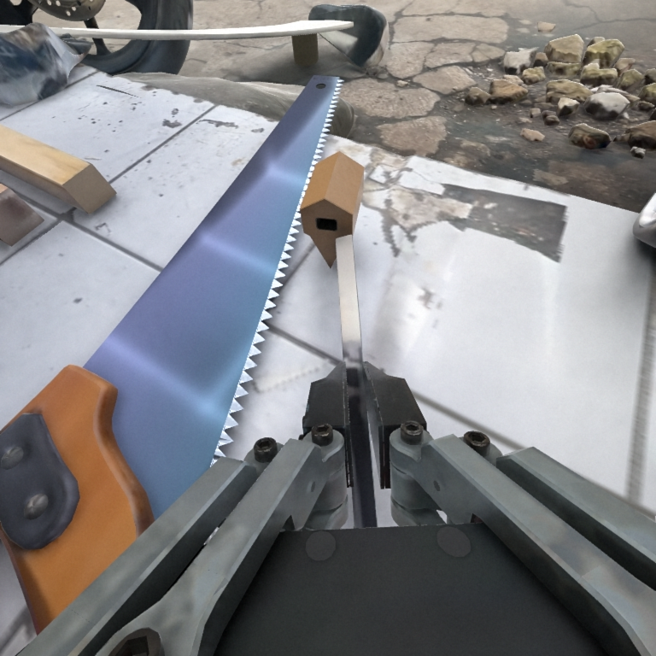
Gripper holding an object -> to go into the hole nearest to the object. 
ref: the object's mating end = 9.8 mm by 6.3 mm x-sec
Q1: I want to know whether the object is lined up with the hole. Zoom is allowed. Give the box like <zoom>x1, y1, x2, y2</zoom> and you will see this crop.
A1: <zoom>290, 200, 400, 310</zoom>
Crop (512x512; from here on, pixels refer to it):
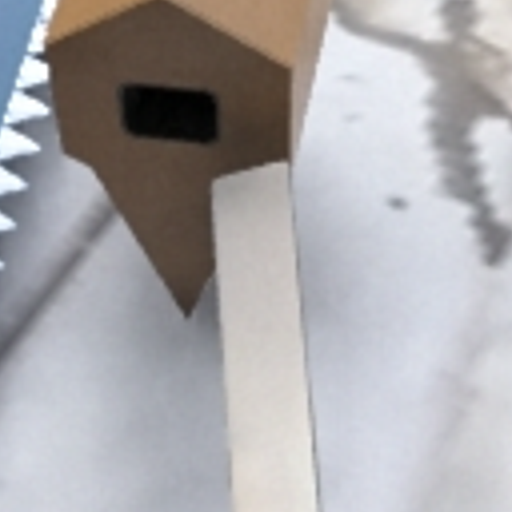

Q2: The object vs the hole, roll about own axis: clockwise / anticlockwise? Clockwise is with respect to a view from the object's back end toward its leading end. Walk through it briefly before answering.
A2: Across its leading end, its midline runs from (213, 190) to (293, 176)
Matched to the hole, that would run from (212, 186) to (293, 180)
So it's rolled about 8° anticlockwise
Answer: Anticlockwise

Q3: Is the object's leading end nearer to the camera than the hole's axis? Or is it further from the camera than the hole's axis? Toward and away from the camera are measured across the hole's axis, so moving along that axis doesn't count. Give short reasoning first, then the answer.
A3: Leading end at (252, 183), hole at (169, 114)
Gap along the axis ≈ 5.0 mm
Pushed straight in, it lands at (260, 153)
Its miss has a component of 12.7 px further from the camera
Scale that way ≈ 6.12 px/mm
Offset = 12.7 / 6.12 = 2.1 mm
Answer: Further

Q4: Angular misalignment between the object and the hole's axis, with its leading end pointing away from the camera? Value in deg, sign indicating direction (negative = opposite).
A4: -2

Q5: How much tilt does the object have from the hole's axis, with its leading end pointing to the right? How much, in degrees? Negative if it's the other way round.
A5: -15

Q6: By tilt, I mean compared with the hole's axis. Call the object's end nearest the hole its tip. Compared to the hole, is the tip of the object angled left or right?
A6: Left.

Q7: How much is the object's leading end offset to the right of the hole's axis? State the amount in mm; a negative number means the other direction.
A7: 11.9

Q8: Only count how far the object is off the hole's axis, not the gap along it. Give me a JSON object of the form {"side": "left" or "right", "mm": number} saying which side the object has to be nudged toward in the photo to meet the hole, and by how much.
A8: {"side": "left", "mm": 11.9}
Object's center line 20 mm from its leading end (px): (263, 321)
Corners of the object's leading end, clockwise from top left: (208, 173), (289, 159), (296, 193), (217, 206)
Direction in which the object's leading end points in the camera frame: [-0.04, -0.92, 0.39]
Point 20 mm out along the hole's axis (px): (133, 237)
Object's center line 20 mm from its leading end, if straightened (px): (221, 310)
